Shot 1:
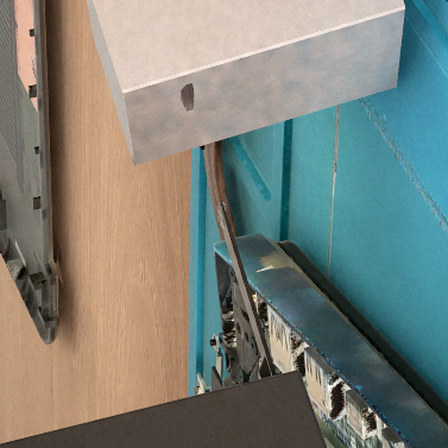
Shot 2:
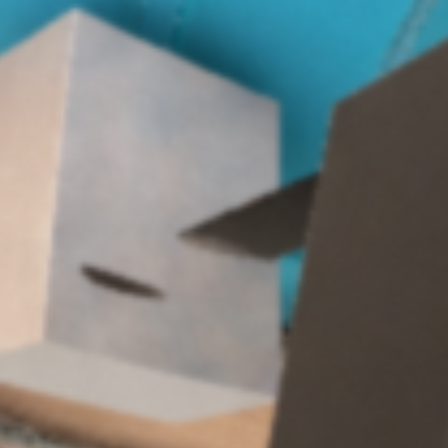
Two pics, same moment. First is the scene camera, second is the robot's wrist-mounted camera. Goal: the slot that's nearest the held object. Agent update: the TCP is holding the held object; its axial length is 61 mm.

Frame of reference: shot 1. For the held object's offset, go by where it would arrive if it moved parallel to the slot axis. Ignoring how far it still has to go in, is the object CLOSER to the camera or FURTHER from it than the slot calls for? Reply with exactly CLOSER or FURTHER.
CLOSER
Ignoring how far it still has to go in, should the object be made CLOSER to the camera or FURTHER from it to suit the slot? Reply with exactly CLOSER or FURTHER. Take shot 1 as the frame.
FURTHER
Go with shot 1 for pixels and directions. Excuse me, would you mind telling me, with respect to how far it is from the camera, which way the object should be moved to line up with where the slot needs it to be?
Farther from the camera
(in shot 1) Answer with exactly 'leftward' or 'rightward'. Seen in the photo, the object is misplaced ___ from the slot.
leftward
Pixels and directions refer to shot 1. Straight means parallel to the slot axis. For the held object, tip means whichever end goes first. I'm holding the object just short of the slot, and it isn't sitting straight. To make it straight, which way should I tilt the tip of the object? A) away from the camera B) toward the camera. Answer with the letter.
B
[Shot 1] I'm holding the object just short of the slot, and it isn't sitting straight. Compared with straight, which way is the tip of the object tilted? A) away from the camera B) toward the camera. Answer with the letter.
A
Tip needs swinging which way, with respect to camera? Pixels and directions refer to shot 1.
Toward the camera.
